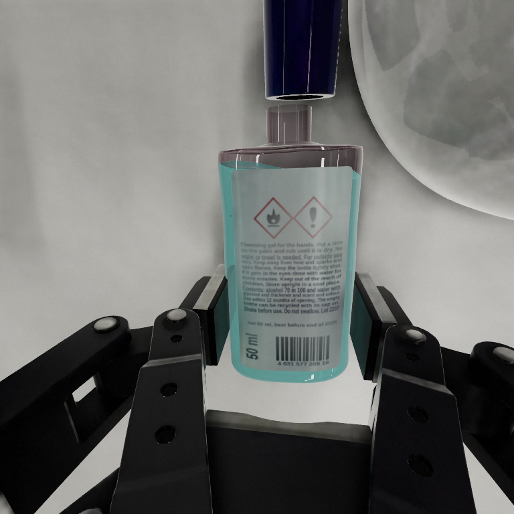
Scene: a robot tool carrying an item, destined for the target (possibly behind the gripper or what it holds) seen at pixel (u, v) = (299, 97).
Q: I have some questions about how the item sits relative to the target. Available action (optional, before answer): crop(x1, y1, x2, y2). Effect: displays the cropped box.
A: crop(160, 20, 410, 270)
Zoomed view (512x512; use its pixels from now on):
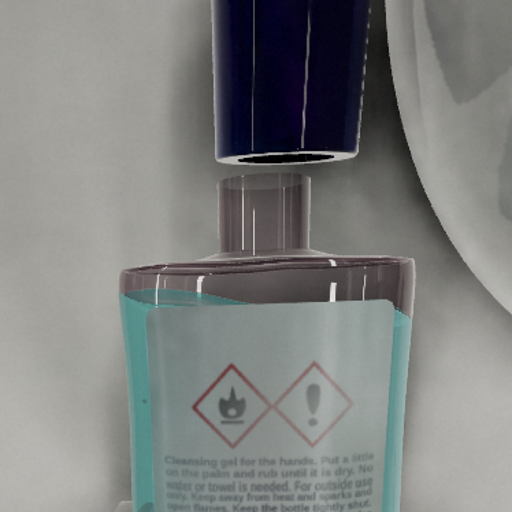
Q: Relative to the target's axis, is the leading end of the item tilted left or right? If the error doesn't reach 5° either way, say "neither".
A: neither
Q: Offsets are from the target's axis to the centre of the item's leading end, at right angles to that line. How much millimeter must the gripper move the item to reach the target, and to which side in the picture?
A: 3.5 mm to the right
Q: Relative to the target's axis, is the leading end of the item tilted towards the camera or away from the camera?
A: Away
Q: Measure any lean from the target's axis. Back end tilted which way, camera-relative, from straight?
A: Toward the camera.
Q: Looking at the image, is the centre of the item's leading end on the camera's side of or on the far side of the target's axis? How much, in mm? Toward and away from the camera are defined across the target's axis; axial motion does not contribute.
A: 0.9 mm to the far side
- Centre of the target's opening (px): (285,157)
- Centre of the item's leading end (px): (263,181)
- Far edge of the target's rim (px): (284,162)
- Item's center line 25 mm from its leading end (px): (263,340)
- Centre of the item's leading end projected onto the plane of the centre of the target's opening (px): (263,159)
